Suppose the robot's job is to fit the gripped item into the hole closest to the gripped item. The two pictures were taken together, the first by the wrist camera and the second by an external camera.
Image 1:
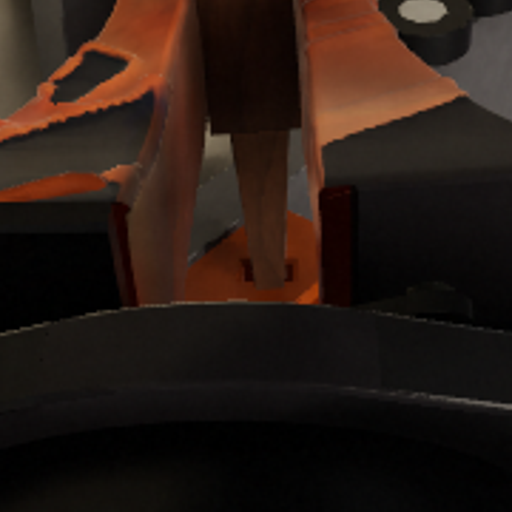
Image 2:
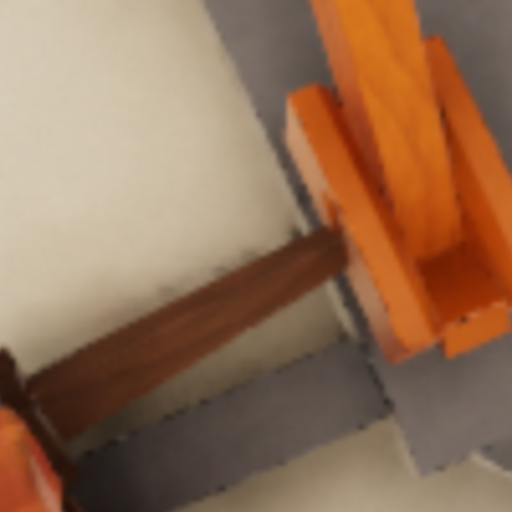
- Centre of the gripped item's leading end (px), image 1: (269,281)
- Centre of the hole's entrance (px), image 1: (268,270)
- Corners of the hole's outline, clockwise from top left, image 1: (242,261), (294,260), (294,279), (241,280)
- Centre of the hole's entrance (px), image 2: (336,223)
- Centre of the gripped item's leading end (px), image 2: (339,245)
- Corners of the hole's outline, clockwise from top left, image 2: (320,185), (335,208), (352,260), (338,236)
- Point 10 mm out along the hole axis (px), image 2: (261,257)
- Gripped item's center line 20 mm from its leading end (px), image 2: (192,327)
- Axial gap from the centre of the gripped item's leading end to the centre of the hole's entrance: 1 mm
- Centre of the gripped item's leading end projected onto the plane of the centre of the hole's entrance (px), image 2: (348,241)
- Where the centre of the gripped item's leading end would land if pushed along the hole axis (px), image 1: (269,286)
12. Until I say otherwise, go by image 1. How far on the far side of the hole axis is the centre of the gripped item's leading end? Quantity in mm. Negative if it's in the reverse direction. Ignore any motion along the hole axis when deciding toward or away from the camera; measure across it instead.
-4
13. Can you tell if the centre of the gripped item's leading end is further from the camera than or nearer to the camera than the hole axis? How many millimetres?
4 mm nearer
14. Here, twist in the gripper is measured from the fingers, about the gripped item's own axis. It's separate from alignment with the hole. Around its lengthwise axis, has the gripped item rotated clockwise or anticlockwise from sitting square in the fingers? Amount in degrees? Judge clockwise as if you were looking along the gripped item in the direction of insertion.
Unclear from this view: probably between 9° clockwise and 21° anticlockwise. I'd look again from closer, or from another side.
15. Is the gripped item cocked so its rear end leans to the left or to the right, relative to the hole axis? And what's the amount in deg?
0°
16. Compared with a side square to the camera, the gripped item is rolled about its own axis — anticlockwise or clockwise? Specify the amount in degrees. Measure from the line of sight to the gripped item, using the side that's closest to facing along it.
Hard to tell from this view: probably between 18° clockwise and 13° anticlockwise. A closer look or another angle would help.
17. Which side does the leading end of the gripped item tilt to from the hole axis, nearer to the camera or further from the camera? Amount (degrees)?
7° further
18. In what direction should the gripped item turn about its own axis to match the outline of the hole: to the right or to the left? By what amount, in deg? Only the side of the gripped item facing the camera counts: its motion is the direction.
Hard to tell from this view: somewhere between 20° left and 11° right. I'd look again from closer, or from another side.
